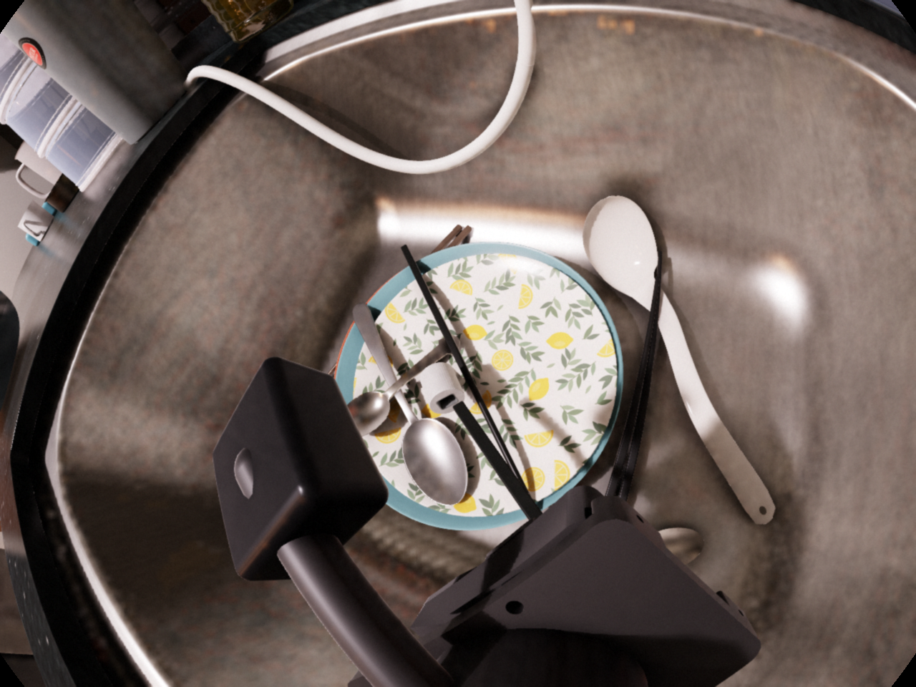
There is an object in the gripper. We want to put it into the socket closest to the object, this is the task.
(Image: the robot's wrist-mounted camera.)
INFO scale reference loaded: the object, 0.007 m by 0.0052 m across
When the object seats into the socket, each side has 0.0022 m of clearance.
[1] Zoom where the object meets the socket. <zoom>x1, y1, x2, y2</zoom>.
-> <zoom>400, 360, 500, 460</zoom>
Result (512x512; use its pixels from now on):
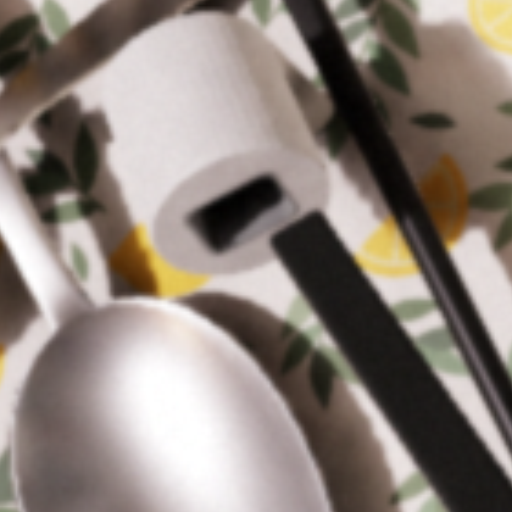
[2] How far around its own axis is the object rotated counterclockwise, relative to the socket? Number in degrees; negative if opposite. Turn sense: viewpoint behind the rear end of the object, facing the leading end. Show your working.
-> Across its leading end, its midline runs from (270, 247) to (323, 216)
Matched to the socket, that would run from (272, 249) to (322, 214)
So it's rolled about 7° clockwise
So: -7
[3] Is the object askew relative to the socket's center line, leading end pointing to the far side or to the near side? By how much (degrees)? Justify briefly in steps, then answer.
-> If it were straight, the object would be seen about 53° from end-on
It's seen about 53° from end-on
Its rear end leans 53 - 53 = 0°
So: 0°
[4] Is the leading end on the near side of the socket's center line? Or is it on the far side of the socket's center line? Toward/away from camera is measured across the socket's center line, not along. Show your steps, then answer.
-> Leading end at (297, 232), socket at (242, 214)
Gap along the axis ≈ 12.9 mm
Pushed straight in, it lands at (263, 151)
Its miss has a component of 50.5 px to the near side
Scale that way ≈ 5.22 px/mm
Offset = 50.5 / 5.22 = 9.7 mm
So: Near side
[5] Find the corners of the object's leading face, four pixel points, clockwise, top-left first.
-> (264, 235), (317, 203), (329, 228), (277, 260)
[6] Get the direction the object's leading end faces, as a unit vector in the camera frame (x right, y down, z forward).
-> [-0.45, -0.55, 0.70]
